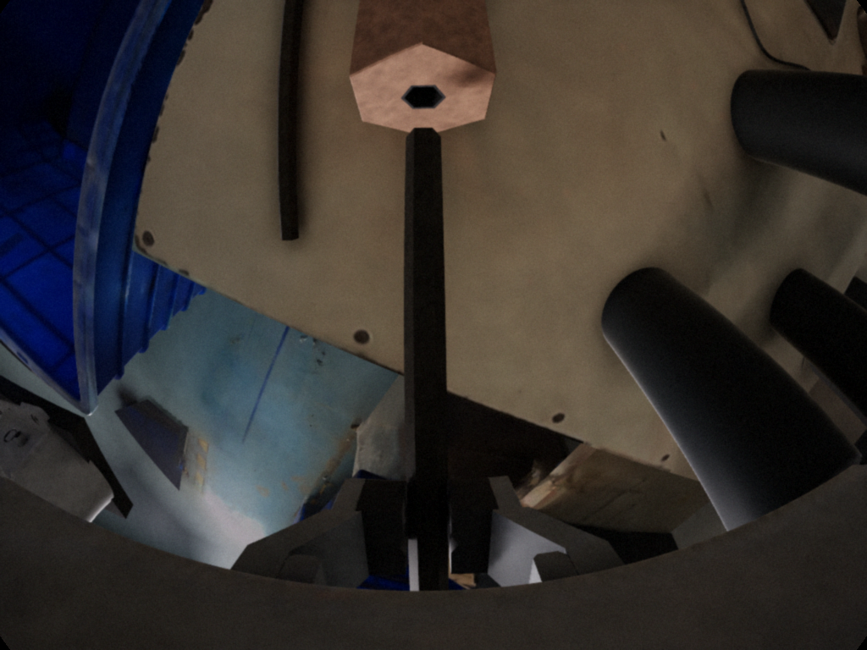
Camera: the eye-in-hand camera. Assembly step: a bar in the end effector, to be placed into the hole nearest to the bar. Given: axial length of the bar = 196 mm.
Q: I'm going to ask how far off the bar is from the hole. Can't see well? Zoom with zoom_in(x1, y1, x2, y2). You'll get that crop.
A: zoom_in(320, 50, 530, 260)
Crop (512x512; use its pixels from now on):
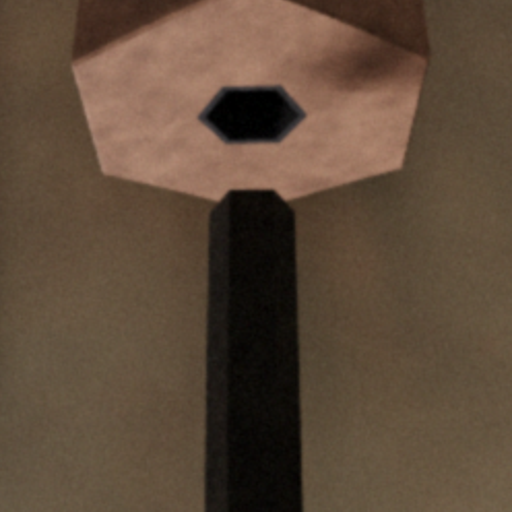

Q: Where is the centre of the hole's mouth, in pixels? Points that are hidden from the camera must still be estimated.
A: (252, 115)

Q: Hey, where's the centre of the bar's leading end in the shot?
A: (252, 211)

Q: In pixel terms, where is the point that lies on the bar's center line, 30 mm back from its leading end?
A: (253, 434)

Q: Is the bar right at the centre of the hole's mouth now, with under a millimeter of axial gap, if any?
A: no

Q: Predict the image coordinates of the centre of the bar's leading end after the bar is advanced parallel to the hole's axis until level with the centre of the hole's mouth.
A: (250, 116)

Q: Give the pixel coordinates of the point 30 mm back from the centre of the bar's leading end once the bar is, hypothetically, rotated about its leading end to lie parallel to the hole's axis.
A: (256, 442)

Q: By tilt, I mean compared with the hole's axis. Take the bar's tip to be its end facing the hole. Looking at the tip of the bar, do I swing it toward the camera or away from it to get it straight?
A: Toward

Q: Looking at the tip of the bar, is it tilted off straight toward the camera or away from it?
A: Away

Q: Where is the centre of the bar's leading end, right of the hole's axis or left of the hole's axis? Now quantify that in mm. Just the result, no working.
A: 0 mm
